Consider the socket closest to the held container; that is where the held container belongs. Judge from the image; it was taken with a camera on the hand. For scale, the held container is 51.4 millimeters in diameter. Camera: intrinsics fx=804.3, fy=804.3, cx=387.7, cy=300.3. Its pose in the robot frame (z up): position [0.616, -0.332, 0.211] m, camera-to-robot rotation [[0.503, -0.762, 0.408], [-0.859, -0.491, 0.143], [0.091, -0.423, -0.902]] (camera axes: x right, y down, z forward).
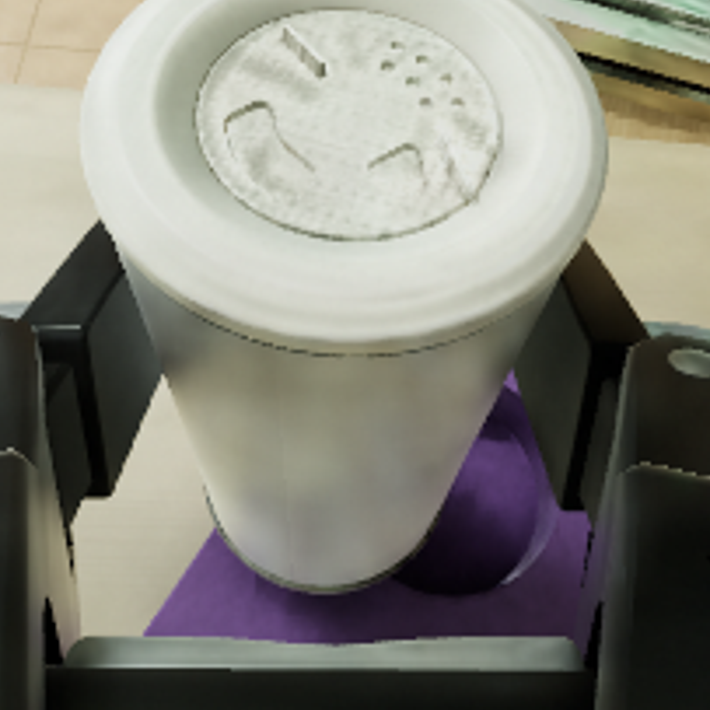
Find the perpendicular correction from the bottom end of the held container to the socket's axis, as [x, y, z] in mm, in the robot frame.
[15.1, -23.1, 0.0]

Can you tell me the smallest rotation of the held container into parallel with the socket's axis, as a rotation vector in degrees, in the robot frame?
[3, -4, 0]

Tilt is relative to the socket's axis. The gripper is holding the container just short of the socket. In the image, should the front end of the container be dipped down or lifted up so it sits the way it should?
up

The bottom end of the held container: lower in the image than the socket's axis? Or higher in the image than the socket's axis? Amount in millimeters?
1.3 mm lower

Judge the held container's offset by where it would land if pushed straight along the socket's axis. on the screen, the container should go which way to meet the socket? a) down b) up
b

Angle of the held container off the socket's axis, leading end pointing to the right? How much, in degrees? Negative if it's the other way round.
0.3

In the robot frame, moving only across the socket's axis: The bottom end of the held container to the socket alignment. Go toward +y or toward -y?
-y

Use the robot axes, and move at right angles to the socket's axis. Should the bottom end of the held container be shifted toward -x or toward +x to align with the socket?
+x

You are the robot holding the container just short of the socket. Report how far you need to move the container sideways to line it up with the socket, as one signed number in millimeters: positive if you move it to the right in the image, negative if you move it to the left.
+27.6 mm

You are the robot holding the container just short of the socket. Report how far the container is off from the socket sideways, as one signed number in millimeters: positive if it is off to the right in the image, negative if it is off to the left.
-27.6 mm

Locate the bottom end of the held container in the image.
(327, 467)

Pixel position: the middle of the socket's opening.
(448, 474)

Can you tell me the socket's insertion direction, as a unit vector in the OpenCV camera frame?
[-0.09, 0.42, 0.90]

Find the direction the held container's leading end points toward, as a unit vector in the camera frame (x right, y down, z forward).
[-0.09, 0.50, 0.86]

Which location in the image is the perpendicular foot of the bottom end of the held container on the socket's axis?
(455, 464)

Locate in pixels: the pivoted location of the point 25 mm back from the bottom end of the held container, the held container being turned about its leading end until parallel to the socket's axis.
(331, 435)

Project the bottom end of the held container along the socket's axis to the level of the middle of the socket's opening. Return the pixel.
(326, 477)
